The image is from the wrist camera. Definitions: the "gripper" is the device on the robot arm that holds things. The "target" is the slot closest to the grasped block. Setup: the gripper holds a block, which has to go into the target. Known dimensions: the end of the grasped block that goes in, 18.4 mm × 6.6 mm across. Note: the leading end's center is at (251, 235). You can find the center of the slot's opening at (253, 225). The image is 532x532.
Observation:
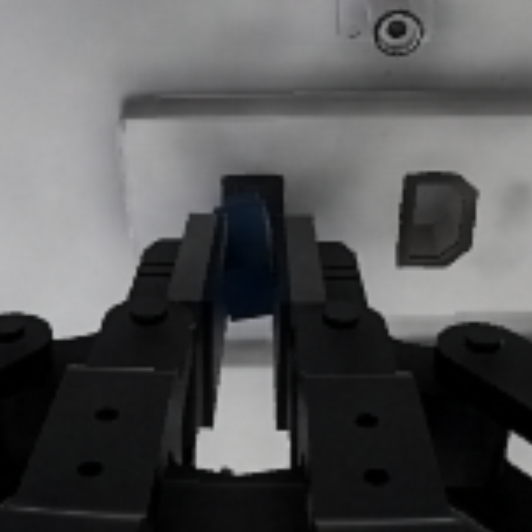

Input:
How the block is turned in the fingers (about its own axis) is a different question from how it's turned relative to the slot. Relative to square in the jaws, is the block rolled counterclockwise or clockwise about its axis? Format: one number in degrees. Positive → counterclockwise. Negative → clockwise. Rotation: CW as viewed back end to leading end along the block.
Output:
13

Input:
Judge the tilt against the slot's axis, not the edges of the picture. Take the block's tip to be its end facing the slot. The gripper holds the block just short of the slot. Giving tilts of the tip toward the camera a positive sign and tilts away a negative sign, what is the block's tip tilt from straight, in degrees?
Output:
-15°

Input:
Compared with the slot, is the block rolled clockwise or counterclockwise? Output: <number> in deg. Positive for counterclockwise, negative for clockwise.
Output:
11

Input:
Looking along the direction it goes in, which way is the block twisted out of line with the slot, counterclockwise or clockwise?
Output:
It's twisted 11° counterclockwise out of line.

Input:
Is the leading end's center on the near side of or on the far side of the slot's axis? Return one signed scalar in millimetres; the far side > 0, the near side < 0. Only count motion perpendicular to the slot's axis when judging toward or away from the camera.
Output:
0
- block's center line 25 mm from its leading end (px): (249, 290)
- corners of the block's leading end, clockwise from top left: (224, 196), (257, 189), (277, 273), (245, 280)
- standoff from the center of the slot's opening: 3 mm
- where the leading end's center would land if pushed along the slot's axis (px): (251, 226)
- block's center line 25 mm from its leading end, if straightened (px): (247, 321)
